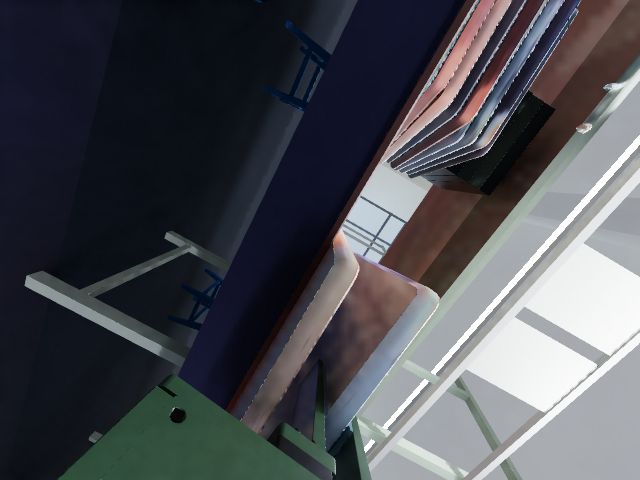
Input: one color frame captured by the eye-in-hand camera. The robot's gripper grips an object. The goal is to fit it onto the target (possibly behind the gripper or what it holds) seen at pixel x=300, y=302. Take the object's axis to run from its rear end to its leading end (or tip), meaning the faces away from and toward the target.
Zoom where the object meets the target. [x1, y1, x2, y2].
[80, 100, 460, 480]
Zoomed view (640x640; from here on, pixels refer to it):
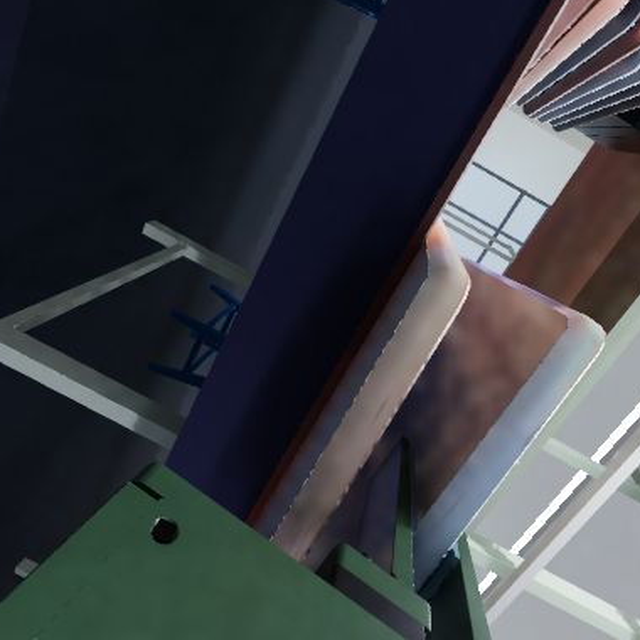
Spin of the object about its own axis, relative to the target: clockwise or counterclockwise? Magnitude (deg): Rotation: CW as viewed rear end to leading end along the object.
Clockwise, 8°
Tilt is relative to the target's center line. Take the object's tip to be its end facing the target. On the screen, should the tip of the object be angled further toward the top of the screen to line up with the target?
No
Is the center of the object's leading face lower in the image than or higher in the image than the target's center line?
Lower
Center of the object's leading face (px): (402, 374)
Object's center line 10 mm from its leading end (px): (414, 383)
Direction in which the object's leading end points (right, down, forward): [-0.80, -0.60, -0.02]
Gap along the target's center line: 30 mm
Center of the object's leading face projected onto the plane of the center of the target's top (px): (363, 353)
